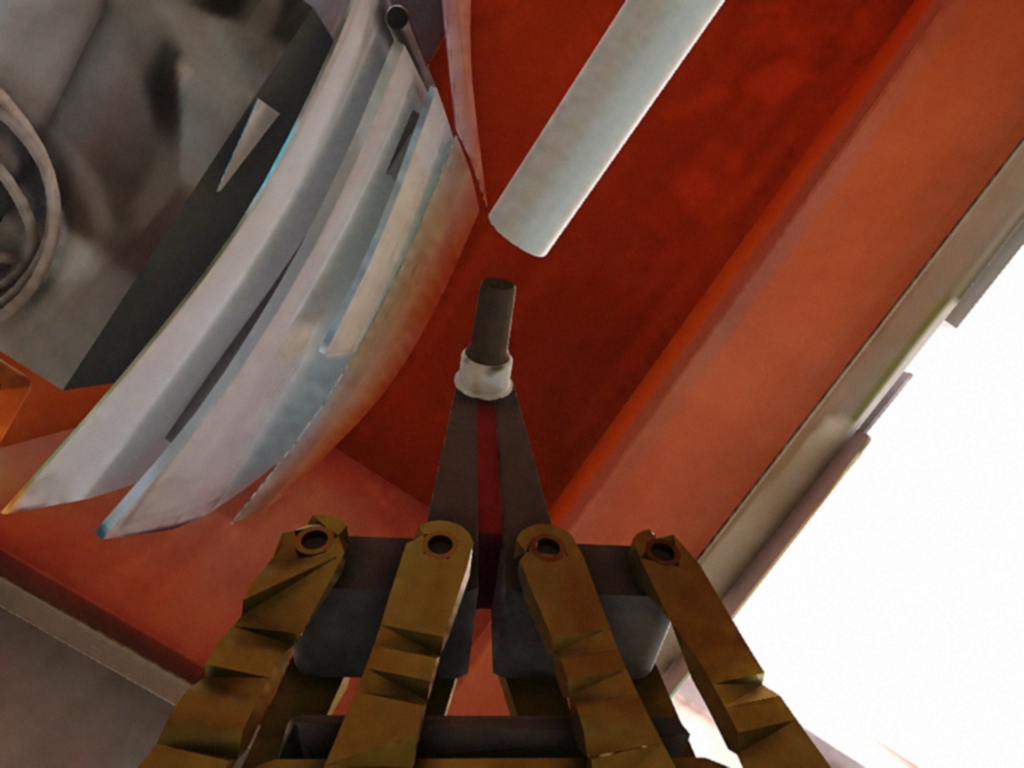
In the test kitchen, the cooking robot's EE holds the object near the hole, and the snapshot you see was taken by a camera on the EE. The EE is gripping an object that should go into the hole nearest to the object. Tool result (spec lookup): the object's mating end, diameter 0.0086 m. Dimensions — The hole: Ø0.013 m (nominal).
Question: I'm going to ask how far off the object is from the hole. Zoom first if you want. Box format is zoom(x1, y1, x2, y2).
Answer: zoom(360, 140, 650, 430)
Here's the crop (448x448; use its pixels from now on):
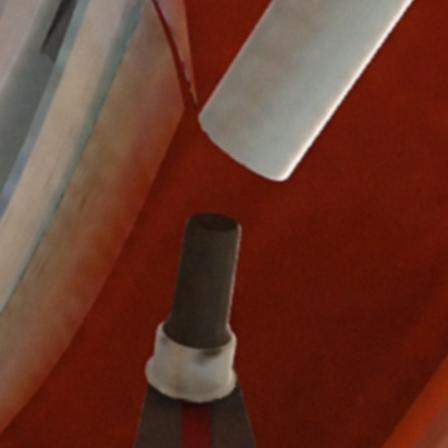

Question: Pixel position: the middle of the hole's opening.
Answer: (242, 147)

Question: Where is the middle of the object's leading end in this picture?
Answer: (214, 221)

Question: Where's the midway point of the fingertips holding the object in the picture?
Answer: (187, 423)

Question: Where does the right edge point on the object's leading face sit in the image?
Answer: (241, 227)

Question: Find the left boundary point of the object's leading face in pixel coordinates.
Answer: (186, 215)

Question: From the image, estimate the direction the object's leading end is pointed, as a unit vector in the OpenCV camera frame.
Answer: [0.15, -0.84, -0.53]

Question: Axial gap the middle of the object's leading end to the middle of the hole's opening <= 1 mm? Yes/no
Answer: no

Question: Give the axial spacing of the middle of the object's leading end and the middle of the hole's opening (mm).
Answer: 12 mm

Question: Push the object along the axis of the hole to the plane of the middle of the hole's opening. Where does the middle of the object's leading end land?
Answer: (257, 156)

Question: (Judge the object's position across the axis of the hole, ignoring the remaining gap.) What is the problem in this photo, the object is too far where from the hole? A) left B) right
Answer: B

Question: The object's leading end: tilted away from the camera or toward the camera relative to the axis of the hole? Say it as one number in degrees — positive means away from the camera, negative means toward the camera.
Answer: -5

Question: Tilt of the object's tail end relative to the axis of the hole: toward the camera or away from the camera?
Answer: away
